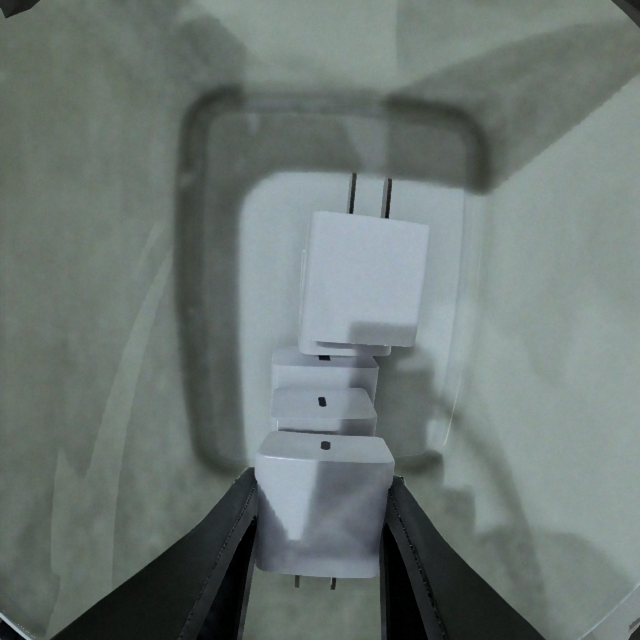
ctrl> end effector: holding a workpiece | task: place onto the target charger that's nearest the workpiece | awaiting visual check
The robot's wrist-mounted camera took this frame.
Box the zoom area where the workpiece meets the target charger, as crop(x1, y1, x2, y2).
crop(220, 400, 420, 600)
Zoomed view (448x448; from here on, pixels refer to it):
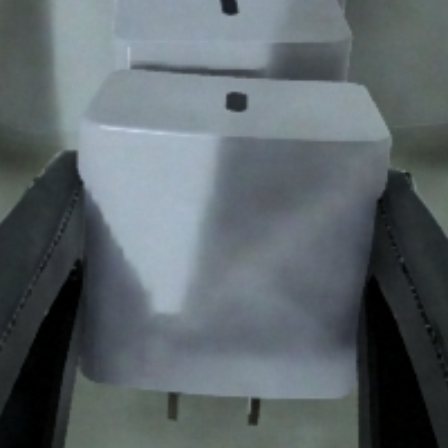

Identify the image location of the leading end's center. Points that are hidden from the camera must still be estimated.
[229, 197]

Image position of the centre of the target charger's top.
[229, 144]

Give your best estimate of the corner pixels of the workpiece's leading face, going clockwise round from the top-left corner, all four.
[115, 65], [360, 80], [333, 306], [110, 292]

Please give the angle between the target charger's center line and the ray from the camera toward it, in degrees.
39.8°

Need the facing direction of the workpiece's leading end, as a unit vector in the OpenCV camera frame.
[0.03, 0.06, 1.00]

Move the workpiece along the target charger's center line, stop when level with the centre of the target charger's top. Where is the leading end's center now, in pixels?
[223, 147]

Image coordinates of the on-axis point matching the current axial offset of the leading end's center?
[236, 195]

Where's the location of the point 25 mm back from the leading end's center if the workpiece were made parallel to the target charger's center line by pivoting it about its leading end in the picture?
[244, 318]

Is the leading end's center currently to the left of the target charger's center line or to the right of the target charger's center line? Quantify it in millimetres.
left, 1 mm

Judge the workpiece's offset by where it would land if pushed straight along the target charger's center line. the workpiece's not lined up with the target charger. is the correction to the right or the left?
to the right

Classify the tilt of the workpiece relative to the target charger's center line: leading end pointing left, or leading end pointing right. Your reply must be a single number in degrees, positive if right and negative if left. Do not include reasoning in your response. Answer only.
4.1

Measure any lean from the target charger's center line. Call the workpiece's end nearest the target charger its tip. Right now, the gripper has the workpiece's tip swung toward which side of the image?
Right

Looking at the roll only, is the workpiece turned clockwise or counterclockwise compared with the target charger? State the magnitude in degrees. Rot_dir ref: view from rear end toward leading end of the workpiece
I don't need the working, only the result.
clockwise, 1.5°

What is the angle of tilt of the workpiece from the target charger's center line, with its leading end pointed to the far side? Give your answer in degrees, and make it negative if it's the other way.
18.5

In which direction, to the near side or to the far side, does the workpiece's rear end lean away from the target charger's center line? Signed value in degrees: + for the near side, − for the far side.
18.5
